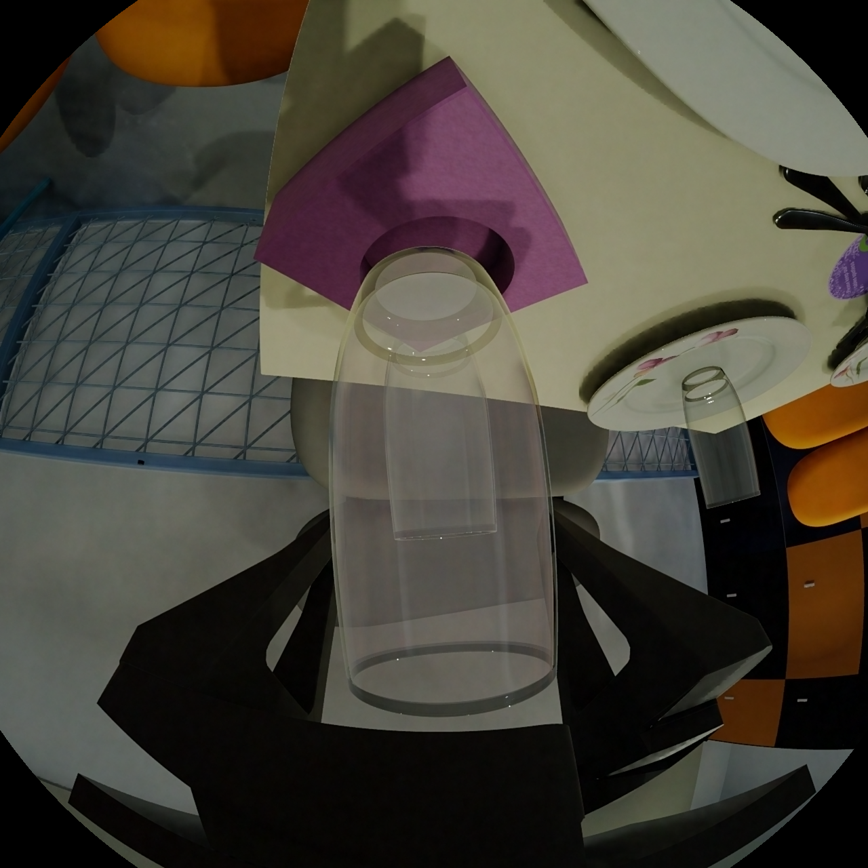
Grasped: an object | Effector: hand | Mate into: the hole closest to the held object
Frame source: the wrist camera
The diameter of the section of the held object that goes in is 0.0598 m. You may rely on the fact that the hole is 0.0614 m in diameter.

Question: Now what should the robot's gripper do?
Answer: Shift the object 5.1 mm right and 3.2 mm closer to the camera. Then guide it straight in.
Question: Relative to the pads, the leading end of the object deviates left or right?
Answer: left
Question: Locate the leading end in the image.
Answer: (426, 289)
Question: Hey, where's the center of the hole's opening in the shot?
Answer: (437, 276)
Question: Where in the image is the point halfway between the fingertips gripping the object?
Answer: (441, 527)
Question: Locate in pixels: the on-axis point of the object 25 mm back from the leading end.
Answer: (429, 340)
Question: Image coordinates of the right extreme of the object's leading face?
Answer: (487, 285)
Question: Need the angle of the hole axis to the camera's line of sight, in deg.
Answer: 47
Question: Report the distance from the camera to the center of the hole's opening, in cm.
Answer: 14.7 cm
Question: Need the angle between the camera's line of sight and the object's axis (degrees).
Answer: 47
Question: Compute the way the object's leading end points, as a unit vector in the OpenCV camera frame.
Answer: [-0.06, -0.94, 0.34]
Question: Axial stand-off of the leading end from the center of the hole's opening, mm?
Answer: 3.9 mm
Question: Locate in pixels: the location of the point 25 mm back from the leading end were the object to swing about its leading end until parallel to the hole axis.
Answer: (430, 341)
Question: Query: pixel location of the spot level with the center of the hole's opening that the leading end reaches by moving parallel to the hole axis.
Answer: (425, 282)
